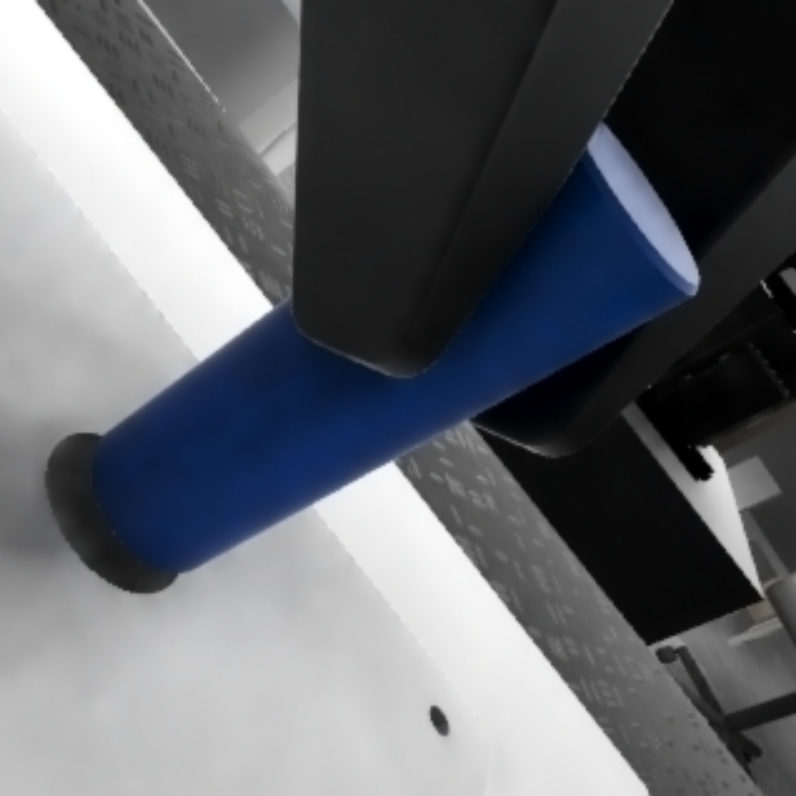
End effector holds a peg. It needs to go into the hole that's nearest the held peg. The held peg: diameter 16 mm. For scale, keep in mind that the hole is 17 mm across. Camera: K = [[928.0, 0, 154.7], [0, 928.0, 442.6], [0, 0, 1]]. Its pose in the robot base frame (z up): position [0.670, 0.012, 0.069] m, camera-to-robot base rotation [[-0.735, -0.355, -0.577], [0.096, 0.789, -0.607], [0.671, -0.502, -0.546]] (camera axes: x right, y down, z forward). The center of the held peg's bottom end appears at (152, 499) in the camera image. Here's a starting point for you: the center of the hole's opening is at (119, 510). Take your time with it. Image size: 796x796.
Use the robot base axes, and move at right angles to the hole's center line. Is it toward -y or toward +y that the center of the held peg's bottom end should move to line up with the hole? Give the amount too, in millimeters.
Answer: +y, 1.6 mm
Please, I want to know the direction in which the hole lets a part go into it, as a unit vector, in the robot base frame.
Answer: [0.00, 0.00, -1.00]
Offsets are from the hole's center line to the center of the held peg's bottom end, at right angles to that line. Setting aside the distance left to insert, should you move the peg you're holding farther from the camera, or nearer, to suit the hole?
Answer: Nearer
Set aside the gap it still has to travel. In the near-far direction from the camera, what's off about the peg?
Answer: It's too far from the camera.
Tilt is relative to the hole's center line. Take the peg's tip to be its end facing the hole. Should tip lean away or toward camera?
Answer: toward
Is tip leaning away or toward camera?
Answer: away
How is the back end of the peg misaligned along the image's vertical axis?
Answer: Tilted down
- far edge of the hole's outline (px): (160, 481)
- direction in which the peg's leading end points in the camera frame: [-0.65, 0.45, 0.61]
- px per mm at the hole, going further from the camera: 6.3
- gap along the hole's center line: 1.6 mm
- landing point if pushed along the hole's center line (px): (142, 506)
